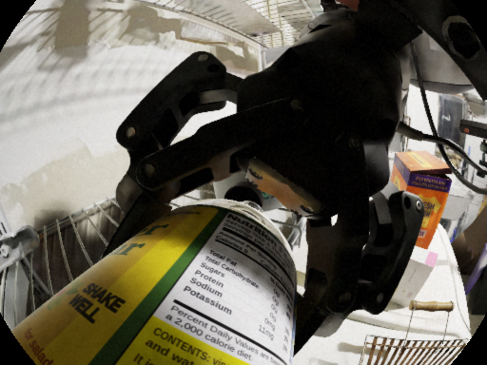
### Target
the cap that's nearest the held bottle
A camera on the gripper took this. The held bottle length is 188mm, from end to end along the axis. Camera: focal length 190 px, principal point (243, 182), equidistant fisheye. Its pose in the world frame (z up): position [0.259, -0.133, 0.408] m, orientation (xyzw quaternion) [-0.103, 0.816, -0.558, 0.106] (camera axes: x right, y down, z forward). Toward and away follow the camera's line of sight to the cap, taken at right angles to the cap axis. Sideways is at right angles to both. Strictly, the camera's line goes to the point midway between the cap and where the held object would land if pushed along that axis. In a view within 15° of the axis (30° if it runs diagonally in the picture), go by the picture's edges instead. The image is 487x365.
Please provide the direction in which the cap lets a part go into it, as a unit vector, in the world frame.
[0.00, -1.00, 0.00]

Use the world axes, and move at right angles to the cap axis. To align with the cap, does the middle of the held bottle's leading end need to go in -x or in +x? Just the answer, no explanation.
+x

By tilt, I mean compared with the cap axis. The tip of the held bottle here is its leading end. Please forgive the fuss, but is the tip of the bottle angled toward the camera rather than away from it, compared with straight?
No

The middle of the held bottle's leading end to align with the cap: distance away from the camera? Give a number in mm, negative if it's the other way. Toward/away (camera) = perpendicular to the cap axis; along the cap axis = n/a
-3

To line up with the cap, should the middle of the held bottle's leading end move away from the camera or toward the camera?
toward

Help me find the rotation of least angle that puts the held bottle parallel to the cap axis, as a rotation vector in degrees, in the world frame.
[-7, 0, -3]

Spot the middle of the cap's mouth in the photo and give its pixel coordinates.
(242, 204)

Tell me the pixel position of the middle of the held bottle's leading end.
(248, 215)

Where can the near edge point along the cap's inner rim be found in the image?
(249, 190)

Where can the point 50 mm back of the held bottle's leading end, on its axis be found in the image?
(227, 254)

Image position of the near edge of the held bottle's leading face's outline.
(256, 202)

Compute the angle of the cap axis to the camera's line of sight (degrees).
33°

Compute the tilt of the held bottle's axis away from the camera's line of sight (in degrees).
27°

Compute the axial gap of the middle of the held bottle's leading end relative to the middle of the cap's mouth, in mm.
5 mm

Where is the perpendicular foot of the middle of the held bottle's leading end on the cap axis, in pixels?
(240, 207)

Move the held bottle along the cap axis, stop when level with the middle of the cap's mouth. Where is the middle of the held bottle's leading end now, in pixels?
(249, 212)
